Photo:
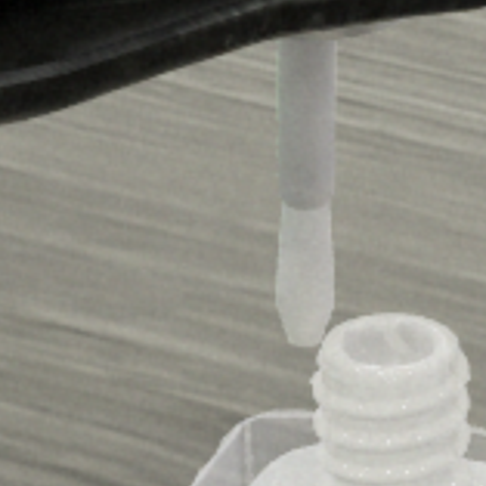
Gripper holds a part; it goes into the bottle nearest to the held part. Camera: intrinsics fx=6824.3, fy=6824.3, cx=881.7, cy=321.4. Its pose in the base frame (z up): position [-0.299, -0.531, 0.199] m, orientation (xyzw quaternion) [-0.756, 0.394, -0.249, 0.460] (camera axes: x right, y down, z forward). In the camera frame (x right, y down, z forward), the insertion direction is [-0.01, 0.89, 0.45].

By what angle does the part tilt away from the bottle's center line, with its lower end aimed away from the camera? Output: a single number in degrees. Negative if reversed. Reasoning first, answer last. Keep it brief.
If it were straight, the part would be seen about 63° from end-on
It's seen about 67° from end-on
Its back end leans 67 - 63 = 4° farther from the camera, so its lower end points closer to the camera
Final answer: -4

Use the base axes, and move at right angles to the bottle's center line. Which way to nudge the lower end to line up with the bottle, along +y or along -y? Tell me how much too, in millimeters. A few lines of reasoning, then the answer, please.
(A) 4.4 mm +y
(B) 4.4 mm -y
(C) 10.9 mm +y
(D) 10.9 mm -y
Move right ≈ 6.4 mm, along [0.63, -0.78, 0.00]
Move farther from the camera ≈ 1.0 mm, along [0.78, 0.63, 0.00]
y: 6.4 × -0.78 + 1.0 × 0.63 = -4.4 mm
Final answer: B

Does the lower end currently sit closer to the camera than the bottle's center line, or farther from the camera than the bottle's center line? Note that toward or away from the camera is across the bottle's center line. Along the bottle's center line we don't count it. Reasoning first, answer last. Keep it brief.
Lower end at (304, 341), bottle at (389, 341)
Gap along the axis ≈ 0.8 mm
Pushed straight in, it lands at (305, 350)
Its miss has a component of 6.2 px closer to the camera
Scale that way ≈ 6.03 px/mm
Offset = 6.2 / 6.03 = 1.0 mm
Final answer: closer

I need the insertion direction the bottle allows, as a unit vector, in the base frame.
[0.00, 0.00, -1.00]

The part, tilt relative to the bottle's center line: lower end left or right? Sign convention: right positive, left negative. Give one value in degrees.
-2

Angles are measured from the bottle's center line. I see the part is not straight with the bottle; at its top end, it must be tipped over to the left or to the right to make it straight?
It must be tipped to the left.

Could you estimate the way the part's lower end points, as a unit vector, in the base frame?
[-0.07, -0.02, -1.00]

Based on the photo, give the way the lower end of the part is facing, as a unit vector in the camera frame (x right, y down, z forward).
[-0.04, 0.92, 0.39]

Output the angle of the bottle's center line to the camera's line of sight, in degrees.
63°

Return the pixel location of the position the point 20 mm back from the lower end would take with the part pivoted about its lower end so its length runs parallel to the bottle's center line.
(298, 101)
